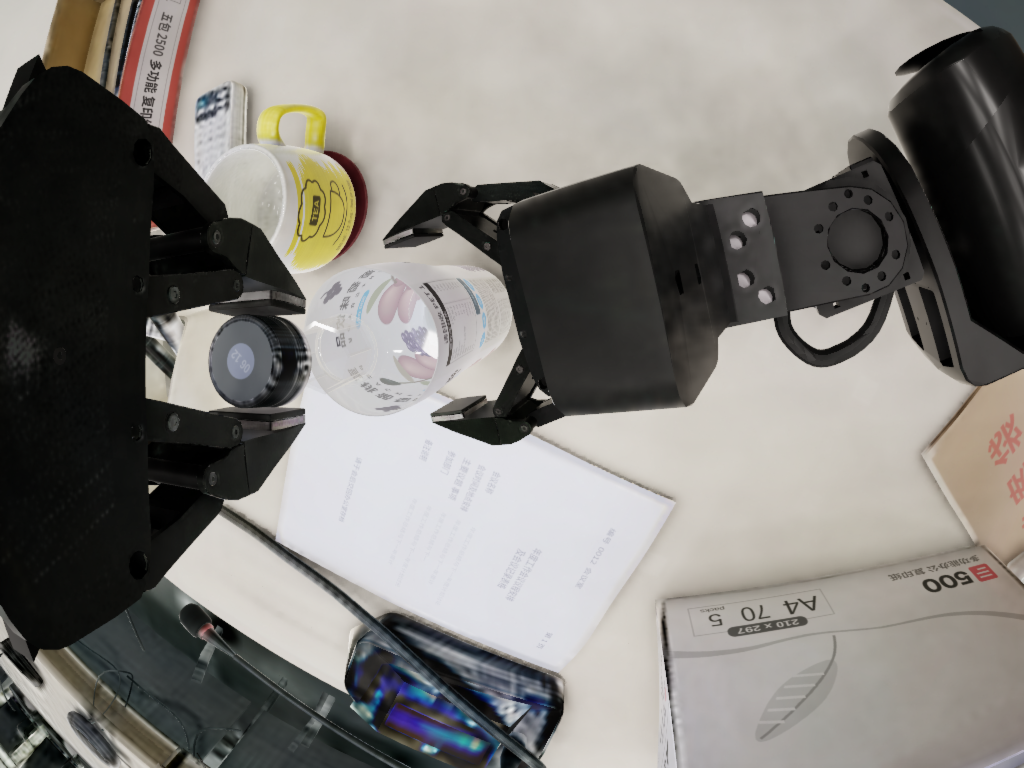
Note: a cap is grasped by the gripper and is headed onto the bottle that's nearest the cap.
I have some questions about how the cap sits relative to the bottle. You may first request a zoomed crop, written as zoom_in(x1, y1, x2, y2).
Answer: zoom_in(190, 270, 380, 460)
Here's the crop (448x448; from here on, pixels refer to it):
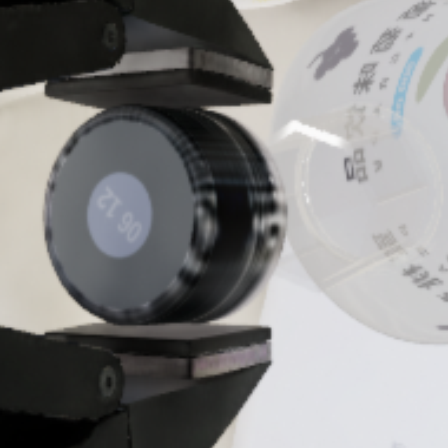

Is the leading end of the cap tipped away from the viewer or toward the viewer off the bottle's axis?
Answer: Away

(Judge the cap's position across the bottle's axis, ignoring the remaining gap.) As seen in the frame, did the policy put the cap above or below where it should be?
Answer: Above

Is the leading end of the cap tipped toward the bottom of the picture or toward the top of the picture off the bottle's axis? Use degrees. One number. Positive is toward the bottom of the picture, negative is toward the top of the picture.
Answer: 10

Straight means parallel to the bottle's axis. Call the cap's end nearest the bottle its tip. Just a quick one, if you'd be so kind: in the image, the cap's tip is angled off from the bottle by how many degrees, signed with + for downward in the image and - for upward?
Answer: +10°

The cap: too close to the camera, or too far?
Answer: Too far

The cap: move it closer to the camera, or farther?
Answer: Closer
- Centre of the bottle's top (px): (305, 208)
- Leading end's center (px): (199, 215)
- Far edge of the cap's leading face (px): (119, 240)
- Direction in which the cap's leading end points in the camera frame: [0.11, -0.03, 0.99]
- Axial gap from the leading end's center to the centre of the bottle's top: 8.8 mm
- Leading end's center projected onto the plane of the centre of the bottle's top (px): (232, 205)
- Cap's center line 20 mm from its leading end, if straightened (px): (112, 243)
